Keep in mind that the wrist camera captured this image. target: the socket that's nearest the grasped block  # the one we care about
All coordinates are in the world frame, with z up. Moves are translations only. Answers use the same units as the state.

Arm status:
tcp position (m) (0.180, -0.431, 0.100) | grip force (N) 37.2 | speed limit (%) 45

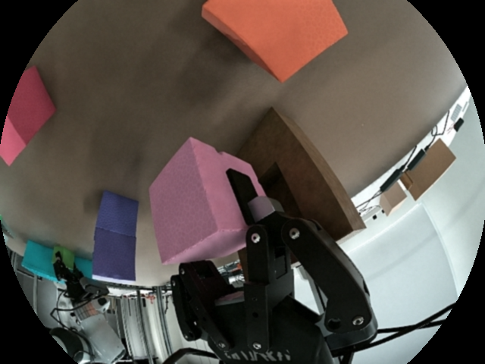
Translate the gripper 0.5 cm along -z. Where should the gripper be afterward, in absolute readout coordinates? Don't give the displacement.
(0.180, -0.431, 0.095)
